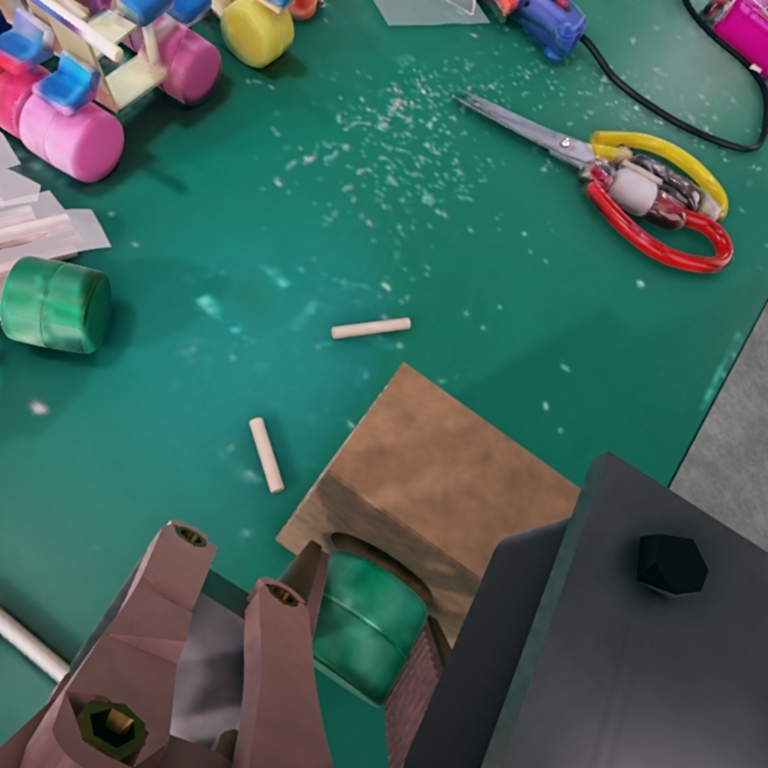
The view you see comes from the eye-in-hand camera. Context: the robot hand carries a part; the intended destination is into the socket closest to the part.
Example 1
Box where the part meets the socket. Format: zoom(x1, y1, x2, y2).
zoom(230, 460, 490, 720)
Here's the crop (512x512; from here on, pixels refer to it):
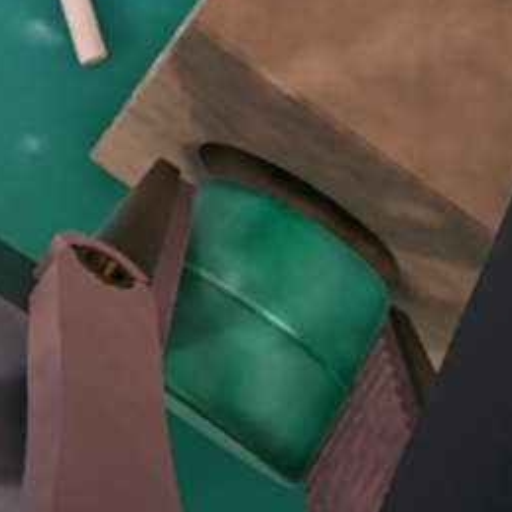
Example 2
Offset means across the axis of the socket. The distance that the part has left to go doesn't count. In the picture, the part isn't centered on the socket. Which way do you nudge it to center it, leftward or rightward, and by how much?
Leftward, 1.9 mm
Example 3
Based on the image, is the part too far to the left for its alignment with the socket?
No
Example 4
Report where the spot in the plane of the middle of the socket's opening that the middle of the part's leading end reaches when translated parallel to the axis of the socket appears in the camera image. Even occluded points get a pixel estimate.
(306, 219)
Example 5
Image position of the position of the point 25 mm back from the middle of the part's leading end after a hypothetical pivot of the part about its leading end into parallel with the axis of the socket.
(199, 408)
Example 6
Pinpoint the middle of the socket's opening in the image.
(296, 212)
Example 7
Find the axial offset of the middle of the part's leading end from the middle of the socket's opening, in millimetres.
3.0 mm
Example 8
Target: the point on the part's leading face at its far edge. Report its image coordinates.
(284, 257)
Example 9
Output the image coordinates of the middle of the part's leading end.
(296, 238)
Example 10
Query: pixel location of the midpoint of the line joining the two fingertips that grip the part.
(247, 301)
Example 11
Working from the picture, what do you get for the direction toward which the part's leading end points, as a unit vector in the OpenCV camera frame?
[0.51, -0.71, 0.49]
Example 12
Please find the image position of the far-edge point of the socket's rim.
(283, 235)
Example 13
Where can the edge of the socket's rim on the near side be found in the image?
(311, 184)
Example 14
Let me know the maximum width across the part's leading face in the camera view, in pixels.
225 px
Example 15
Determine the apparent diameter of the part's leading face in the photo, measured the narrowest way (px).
48 px
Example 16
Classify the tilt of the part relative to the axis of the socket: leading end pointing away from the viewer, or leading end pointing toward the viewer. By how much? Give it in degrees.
0°
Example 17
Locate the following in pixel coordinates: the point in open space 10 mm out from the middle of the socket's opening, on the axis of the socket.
(259, 275)
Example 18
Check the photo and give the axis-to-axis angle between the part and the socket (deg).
1°
